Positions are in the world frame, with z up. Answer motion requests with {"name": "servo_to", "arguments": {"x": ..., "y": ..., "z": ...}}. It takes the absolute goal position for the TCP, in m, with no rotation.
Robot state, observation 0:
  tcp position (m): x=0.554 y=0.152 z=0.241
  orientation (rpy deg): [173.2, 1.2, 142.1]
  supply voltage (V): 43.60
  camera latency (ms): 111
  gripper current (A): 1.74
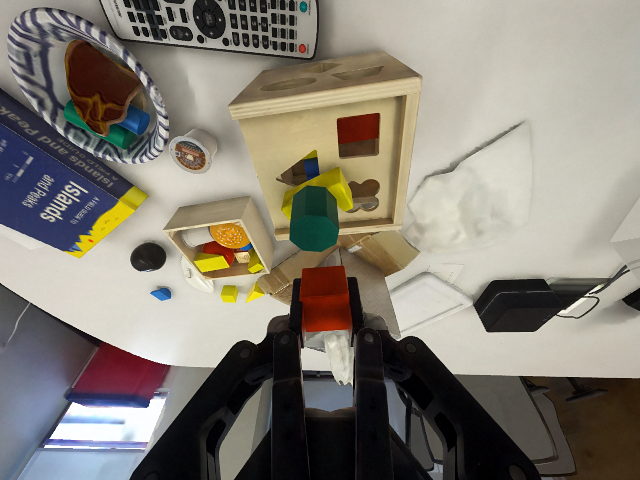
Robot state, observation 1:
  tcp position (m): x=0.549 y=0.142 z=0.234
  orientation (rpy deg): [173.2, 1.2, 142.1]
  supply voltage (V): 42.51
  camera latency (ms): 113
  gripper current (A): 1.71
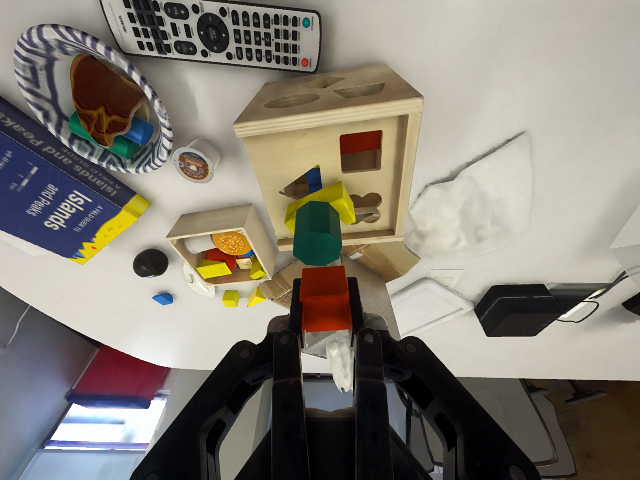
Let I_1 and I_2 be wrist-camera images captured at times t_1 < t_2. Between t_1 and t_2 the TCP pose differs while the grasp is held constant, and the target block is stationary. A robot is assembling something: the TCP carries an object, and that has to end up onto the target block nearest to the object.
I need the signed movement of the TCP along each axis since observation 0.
x=-0.005 y=-0.010 z=-0.007
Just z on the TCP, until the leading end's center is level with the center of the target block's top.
{"name": "servo_to", "arguments": {"x": 0.549, "y": 0.142, "z": 0.205}}
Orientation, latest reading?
[173.2, 1.2, 142.1]
